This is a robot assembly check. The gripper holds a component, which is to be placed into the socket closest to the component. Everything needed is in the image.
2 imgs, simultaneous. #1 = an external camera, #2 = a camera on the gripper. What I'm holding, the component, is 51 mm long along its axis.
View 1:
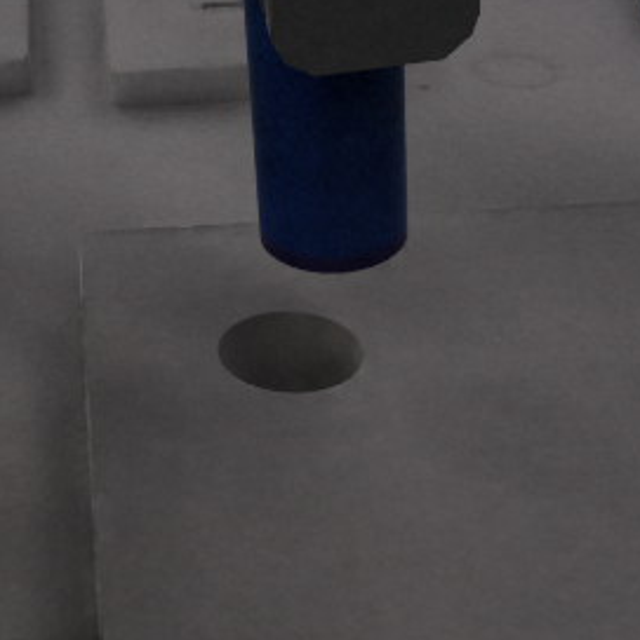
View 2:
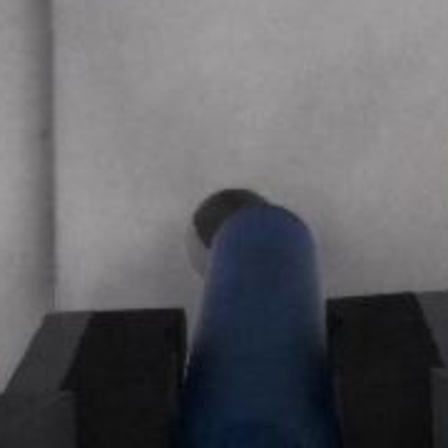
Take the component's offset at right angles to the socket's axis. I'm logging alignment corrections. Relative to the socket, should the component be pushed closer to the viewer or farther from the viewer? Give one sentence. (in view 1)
It should be pushed farther from the viewer.
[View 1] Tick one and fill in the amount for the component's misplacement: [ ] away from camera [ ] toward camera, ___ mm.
Toward camera, 5.0 mm
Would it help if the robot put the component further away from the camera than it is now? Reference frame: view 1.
Yes
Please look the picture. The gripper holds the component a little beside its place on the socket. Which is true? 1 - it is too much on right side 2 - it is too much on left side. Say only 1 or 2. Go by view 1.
1
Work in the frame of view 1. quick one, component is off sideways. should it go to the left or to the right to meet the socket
to the left
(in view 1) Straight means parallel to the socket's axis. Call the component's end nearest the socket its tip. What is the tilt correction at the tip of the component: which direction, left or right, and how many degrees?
Left, 4°
